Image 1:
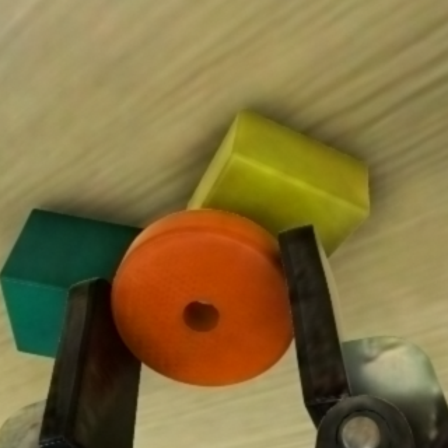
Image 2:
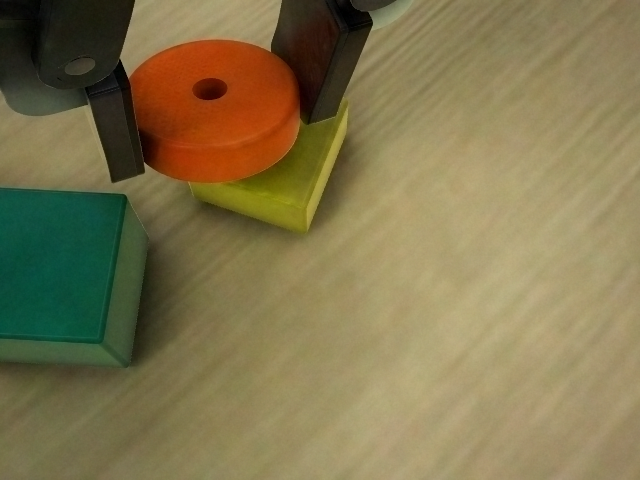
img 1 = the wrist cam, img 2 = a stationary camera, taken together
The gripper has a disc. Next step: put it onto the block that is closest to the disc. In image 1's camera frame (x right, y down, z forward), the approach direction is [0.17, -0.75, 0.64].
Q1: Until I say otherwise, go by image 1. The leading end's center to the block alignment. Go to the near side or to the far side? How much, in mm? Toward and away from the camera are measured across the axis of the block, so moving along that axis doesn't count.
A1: Near side, 5.7 mm
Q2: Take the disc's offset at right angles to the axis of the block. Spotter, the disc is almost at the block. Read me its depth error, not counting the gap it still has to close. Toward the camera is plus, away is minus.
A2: -5.7 mm
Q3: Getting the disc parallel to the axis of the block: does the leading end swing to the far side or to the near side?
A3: Near side
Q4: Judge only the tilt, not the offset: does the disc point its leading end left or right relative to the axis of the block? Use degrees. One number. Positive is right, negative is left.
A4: 0
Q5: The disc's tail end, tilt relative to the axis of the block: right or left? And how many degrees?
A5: 0°
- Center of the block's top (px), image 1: (266, 235)
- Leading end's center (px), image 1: (208, 288)
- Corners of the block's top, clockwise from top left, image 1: (232, 153), (372, 214), (293, 299), (174, 252)
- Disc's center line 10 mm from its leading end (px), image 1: (202, 315)
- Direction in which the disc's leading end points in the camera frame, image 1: [0.14, -0.50, 0.86]
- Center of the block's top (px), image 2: (267, 132)
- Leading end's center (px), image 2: (215, 126)
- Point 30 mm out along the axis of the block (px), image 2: (258, 56)
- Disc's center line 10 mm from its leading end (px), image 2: (210, 89)
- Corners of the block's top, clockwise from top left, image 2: (232, 61), (350, 97), (305, 209), (180, 168)
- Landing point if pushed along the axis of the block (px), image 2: (222, 153)
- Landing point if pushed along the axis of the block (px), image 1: (216, 246)
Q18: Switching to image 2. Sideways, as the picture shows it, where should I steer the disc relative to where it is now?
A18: Further right
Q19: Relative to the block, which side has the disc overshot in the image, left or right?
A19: Left
